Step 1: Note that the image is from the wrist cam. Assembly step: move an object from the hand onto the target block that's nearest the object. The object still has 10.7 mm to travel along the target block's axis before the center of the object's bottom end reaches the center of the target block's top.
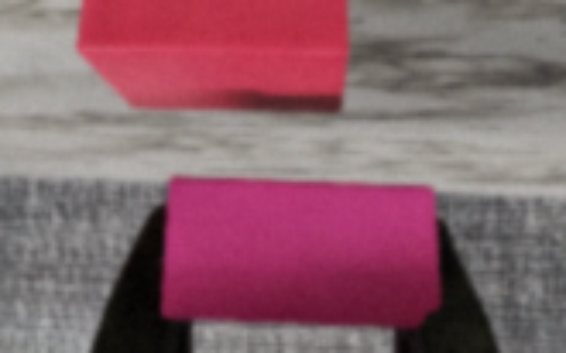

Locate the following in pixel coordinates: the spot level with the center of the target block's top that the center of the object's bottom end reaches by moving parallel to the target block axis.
(293, 105)
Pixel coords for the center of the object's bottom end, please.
(292, 188)
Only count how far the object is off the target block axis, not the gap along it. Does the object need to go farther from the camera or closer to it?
Closer to the camera, by 8.7 mm.
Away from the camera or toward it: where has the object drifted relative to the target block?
Away from it
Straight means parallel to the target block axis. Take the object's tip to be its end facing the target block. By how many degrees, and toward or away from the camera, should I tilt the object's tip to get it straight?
3.7 degrees, away from the camera.
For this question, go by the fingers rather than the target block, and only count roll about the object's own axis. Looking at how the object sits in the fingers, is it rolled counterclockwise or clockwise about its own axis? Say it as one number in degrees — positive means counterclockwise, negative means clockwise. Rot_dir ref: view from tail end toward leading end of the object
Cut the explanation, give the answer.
-5.8
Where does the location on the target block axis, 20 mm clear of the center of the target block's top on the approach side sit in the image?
(214, 259)
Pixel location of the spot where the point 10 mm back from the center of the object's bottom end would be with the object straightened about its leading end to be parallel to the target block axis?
(292, 272)
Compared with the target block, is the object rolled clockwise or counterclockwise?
clockwise
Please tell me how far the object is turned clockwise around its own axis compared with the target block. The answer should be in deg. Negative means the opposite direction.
5.7
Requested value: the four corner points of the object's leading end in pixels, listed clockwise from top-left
(168, 175), (435, 185), (387, 198), (184, 190)
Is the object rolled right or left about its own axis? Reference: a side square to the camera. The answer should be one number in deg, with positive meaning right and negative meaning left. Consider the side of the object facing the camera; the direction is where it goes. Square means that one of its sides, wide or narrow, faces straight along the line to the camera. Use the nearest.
3.9
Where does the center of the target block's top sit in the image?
(223, 87)
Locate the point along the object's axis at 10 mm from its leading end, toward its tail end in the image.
(292, 272)
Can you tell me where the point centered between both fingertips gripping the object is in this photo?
(295, 229)
